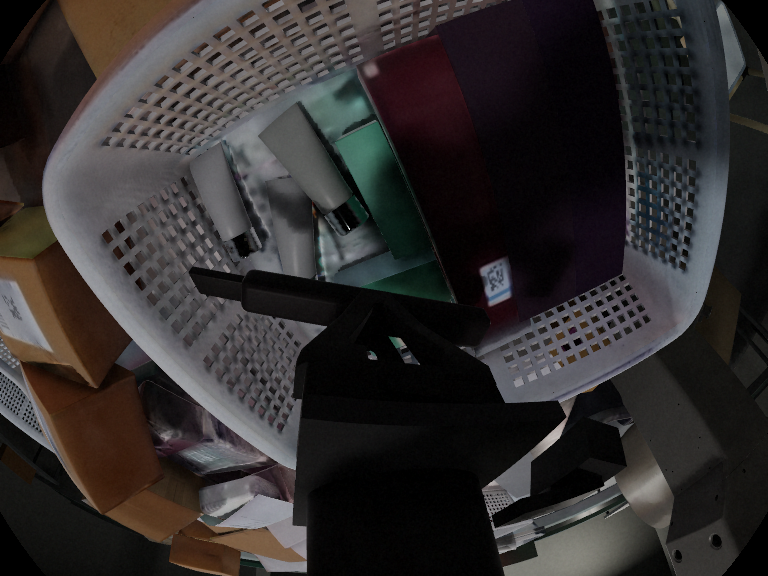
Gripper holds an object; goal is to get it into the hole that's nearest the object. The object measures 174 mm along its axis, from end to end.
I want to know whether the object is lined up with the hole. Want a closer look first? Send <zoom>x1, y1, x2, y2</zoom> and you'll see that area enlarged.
<zoom>360, 180, 630, 450</zoom>
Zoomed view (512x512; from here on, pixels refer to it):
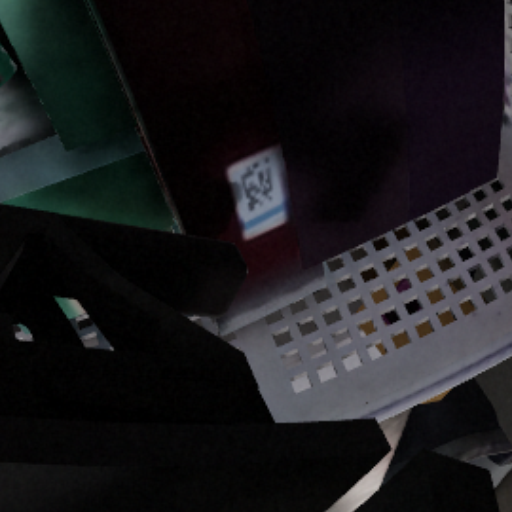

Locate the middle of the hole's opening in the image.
[403, 304]

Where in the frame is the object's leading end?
[232, 281]

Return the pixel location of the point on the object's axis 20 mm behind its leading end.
[180, 274]

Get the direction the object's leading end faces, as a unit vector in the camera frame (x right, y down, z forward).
[0.96, 0.17, 0.23]

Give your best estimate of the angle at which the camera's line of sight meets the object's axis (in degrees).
57.4

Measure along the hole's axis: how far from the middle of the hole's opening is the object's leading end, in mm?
154.1 mm

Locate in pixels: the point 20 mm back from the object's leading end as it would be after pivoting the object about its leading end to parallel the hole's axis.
[189, 275]

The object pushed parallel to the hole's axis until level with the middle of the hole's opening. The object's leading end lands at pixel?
[422, 307]

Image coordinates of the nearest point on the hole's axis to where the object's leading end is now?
[208, 278]

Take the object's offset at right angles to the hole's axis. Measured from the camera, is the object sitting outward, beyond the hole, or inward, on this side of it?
Inward

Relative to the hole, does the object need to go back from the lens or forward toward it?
Back from the lens, 11.9 mm.

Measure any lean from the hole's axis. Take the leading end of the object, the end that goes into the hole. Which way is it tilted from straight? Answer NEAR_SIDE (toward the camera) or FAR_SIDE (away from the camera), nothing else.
NEAR_SIDE
